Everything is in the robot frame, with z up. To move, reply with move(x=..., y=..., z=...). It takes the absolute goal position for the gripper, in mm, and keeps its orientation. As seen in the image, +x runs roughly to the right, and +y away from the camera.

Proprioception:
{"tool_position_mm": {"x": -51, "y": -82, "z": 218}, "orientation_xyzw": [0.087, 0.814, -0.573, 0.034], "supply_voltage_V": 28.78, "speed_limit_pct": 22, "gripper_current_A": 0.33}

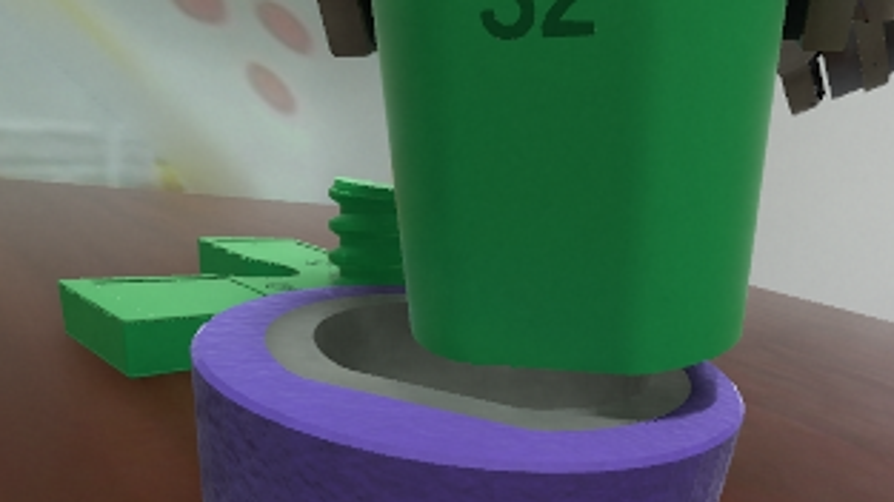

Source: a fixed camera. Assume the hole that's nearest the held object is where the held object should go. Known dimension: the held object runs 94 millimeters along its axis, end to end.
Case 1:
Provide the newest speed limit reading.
22%
